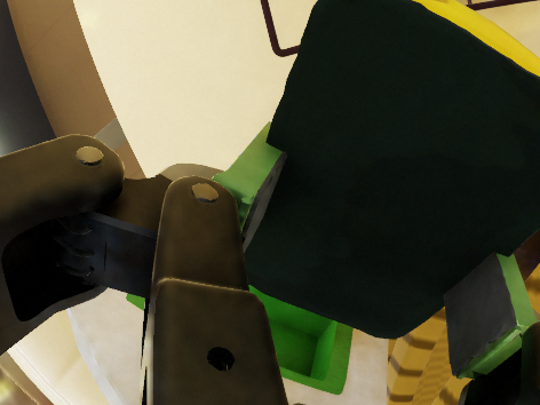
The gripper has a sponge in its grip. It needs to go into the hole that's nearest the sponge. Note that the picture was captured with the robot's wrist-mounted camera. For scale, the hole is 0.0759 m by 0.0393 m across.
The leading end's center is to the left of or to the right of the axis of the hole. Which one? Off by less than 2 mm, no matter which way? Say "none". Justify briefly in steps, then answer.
Leading end at (318, 275), hole at (249, 310)
Gap along the axis ≈ 23.4 mm
Pushed straight in, it lands at (298, 308)
Its miss has a component of 42.5 px right
Scale that way ≈ 2.38 px/mm
Offset = 42.5 / 2.38 = 17.9 mm
=> right
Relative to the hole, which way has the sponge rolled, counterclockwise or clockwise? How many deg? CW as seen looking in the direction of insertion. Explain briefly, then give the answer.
Across its leading end, its midline runs from (242, 240) to (391, 304)
Matched to the hole, that would run from (242, 240) to (391, 305)
So it's rolled about 1° counterclockwise
=> counterclockwise, 1 degree
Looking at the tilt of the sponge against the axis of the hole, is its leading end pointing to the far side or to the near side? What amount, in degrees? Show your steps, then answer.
If it were straight, the sponge would be seen about 47° from end-on
It's seen about 35° from end-on
Its rear end leans 47 - 35 = 12° to the near side, so its leading end points to the far side
=> far side, 12 degrees
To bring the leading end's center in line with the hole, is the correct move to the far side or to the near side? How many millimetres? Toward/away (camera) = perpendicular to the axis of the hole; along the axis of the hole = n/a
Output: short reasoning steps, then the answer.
Leading end at (318, 275), hole at (249, 310)
Gap along the axis ≈ 23.4 mm
Pushed straight in, it lands at (298, 308)
Its miss has a component of 25.9 px to the far side
Scale that way ≈ 1.79 px/mm
Offset = 25.9 / 1.79 = 14.5 mm
=> near side, 14.5 mm
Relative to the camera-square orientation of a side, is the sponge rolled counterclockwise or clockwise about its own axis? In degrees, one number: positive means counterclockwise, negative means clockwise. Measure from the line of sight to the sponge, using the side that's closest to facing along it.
17
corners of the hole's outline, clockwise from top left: (187, 241), (339, 310), (326, 383), (143, 301)
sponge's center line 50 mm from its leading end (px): (378, 197)
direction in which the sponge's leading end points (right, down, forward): [-0.40, 0.70, 0.58]
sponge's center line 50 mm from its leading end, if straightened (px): (377, 177)
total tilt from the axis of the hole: 12 degrees
